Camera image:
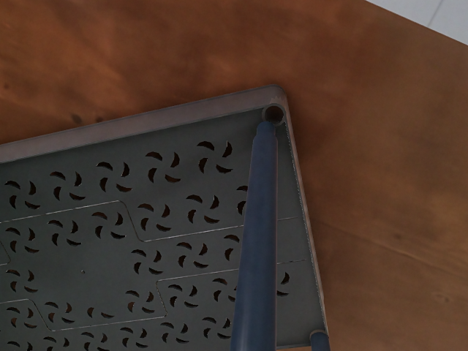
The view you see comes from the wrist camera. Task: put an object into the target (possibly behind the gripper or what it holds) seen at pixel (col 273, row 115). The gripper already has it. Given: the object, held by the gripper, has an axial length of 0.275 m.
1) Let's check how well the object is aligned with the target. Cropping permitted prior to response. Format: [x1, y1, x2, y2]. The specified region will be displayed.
[200, 80, 300, 180]
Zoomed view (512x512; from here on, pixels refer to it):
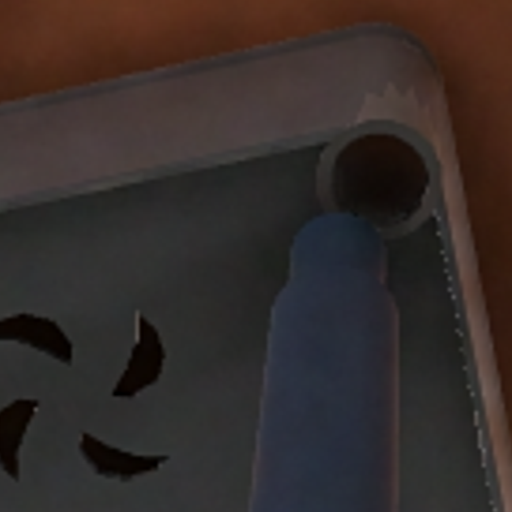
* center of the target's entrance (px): [379, 181]
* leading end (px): [338, 254]
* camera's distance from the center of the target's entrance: 27.0 cm
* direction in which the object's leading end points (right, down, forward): [0.10, -0.56, 0.82]
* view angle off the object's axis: 28°
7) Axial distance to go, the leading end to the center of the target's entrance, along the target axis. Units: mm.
Hard to tell when looking along the axis: about 0 to 11 mm. A side view would settle it.
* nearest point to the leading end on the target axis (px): [379, 186]
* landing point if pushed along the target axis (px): [338, 248]
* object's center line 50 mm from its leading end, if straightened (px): [332, 388]
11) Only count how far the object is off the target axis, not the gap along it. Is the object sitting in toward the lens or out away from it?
out
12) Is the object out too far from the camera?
Yes
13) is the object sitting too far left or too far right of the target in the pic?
too far left
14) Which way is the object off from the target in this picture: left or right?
left
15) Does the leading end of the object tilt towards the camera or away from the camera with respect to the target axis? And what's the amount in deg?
towards, 10°
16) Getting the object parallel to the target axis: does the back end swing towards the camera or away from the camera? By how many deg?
towards, 10°
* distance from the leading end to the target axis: 11 mm
